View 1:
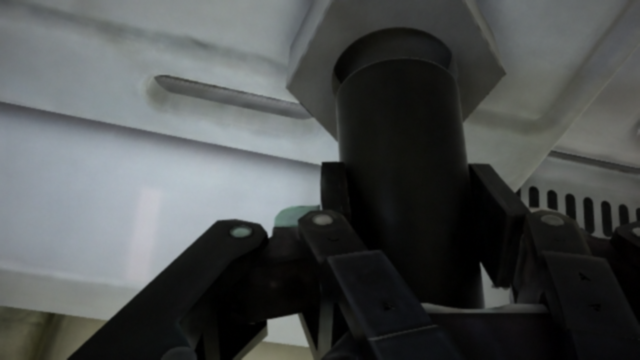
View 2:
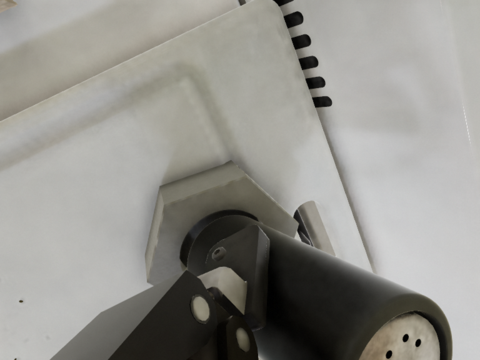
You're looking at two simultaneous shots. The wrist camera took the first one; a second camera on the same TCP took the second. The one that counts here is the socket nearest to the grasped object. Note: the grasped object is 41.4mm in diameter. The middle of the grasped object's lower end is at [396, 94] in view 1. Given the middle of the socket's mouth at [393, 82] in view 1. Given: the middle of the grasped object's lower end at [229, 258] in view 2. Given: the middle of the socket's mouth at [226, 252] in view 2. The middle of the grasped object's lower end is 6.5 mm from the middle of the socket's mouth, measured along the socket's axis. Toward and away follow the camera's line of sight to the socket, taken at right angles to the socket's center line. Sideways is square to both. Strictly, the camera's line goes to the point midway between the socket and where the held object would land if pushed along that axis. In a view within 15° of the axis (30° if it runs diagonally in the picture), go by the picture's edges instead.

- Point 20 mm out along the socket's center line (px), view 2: [238, 275]
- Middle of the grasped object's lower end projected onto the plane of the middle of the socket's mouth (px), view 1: [394, 82]
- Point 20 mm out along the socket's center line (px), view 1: [397, 121]

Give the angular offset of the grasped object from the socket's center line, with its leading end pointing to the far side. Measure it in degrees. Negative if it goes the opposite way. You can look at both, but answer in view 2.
6

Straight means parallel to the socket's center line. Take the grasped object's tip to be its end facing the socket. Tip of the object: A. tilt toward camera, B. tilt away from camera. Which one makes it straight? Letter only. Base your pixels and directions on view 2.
A
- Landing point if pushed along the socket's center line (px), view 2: [226, 251]
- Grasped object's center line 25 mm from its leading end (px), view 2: [255, 278]

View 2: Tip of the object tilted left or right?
Left

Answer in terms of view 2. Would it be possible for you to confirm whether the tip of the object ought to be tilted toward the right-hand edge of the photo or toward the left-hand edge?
It ought to be tilted toward the right-hand edge.
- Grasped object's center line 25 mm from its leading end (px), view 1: [401, 158]

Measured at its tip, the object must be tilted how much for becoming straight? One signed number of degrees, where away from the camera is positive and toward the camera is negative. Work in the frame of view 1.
+14°

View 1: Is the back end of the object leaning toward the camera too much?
No
